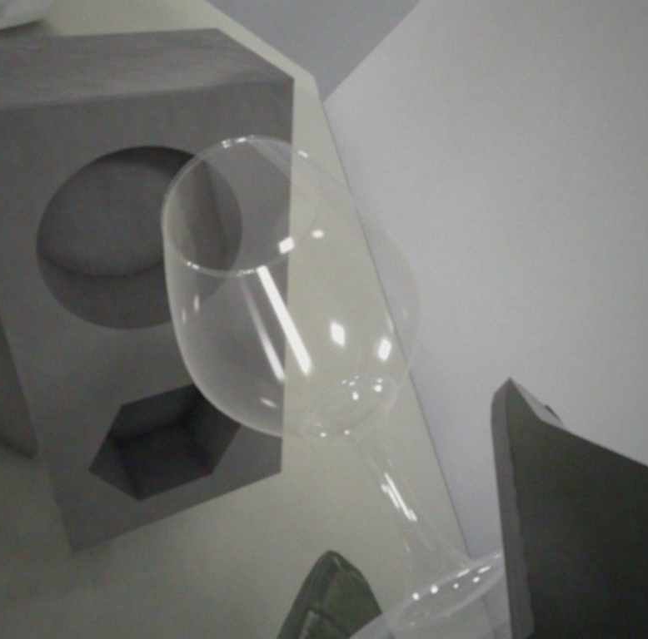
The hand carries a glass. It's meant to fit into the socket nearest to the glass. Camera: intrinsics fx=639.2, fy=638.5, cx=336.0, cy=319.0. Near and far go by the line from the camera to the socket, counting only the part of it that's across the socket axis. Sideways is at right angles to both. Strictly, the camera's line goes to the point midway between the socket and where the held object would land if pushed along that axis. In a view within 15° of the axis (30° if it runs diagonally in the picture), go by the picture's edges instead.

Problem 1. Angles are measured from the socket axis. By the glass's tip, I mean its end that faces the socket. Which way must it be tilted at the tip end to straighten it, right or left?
left
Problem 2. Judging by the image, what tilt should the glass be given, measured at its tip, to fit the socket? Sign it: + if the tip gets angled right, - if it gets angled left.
-9°
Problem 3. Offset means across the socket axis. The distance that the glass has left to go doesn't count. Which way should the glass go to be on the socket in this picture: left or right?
left
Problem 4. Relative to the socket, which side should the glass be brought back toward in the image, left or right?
Left
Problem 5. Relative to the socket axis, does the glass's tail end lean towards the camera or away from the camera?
away
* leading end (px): [244, 210]
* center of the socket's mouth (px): [147, 244]
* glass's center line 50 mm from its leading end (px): [313, 338]
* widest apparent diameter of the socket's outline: 211 px
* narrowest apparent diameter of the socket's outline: 179 px
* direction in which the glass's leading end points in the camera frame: [-0.40, -0.68, 0.61]
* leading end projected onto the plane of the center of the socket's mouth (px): [234, 198]
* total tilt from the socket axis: 10°
